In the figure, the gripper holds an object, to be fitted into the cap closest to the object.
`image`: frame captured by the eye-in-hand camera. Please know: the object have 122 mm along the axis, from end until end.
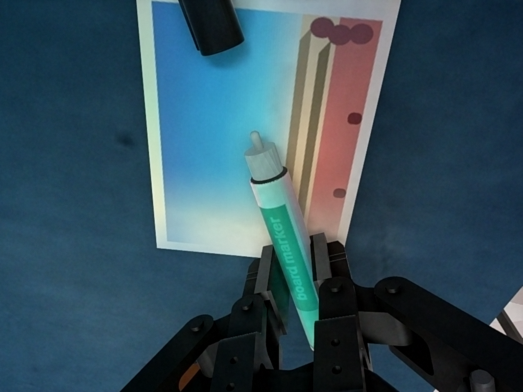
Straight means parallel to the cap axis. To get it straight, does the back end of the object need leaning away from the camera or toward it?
Away from the camera
